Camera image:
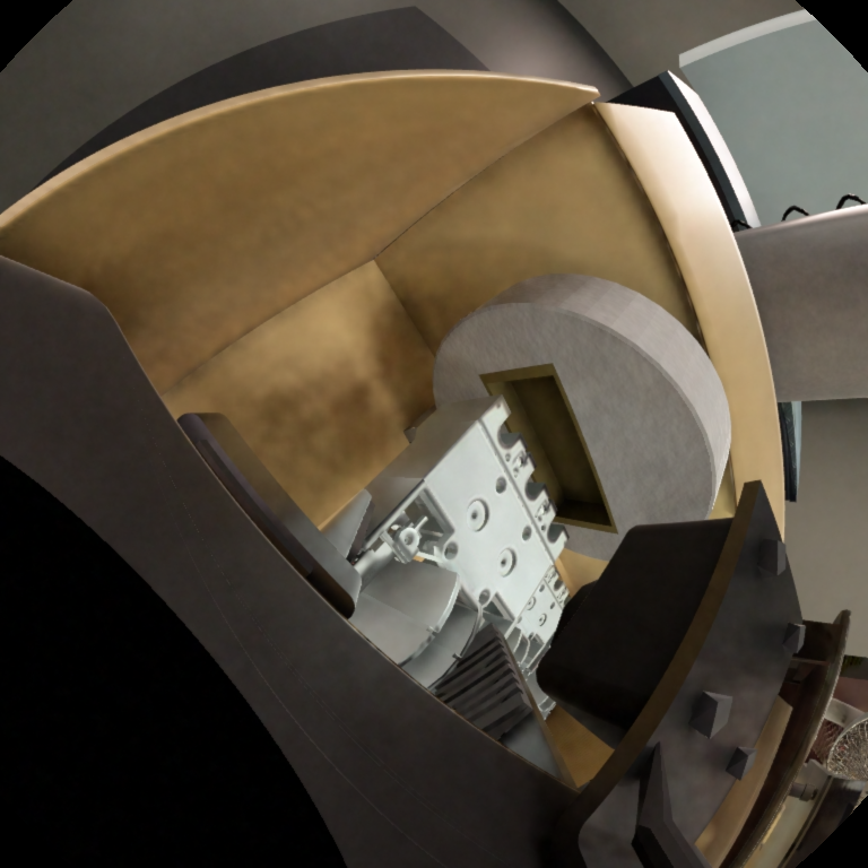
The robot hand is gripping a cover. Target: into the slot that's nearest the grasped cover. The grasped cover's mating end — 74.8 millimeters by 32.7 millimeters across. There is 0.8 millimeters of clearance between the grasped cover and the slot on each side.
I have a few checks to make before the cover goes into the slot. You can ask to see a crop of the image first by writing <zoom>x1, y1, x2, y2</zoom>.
<zoom>240, 260, 720, 740</zoom>
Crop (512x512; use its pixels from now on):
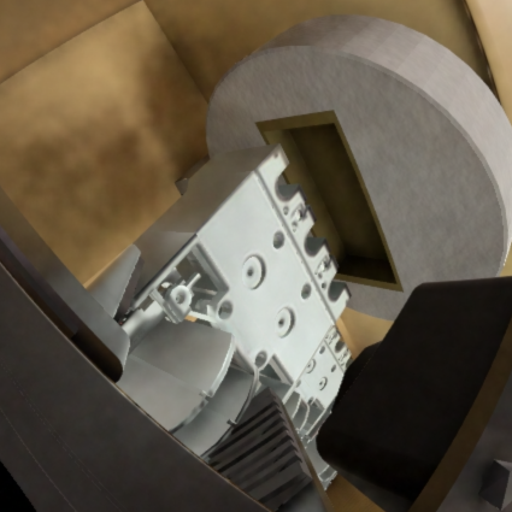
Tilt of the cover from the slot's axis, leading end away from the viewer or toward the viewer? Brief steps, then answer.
If it were straight, the cover would be seen about 59° from end-on
It's seen about 54° from end-on
Its tail end leans 59 - 54 = 5° toward the viewer, so its leading end points away from the viewer
Answer: away
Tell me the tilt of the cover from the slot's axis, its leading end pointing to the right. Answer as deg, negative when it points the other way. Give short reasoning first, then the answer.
Leading end at (287, 227)
50 mm back along its center line: (213, 322)
If it were straight, that would be at (204, 319)
The difference has a component of 8.6 px to the right
At about 2.89 px/mm, that's 8.6 / 2.89 = 3.0 mm
Its tail end leans asin(3.0 / 50) = 3° that way, so its leading end points to the left
Answer: -3
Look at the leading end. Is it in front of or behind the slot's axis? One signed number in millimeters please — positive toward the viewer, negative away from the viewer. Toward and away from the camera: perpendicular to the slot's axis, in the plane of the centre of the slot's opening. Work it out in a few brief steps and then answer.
Leading end at (287, 227), slot at (335, 211)
Gap along the axis ≈ 13.3 mm
Pushed straight in, it lands at (305, 206)
Its miss has a component of 15.6 px away from the viewer
Scale that way ≈ 1.44 px/mm
Offset = 15.6 / 1.44 = 10.8 mm
Answer: -10.8
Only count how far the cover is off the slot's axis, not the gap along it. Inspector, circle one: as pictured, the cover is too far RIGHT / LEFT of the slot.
Left
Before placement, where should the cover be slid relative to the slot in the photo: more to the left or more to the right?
It should be slid more to the right.
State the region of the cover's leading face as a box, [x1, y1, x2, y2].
[215, 142, 351, 295]
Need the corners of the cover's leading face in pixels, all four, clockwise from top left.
(215, 154), (279, 142), (351, 295), (291, 287)
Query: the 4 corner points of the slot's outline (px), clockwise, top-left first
(263, 131), (334, 122), (397, 284), (333, 272)
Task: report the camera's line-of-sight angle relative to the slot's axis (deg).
53°
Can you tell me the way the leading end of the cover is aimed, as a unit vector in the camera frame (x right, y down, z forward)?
[0.60, -0.59, 0.54]
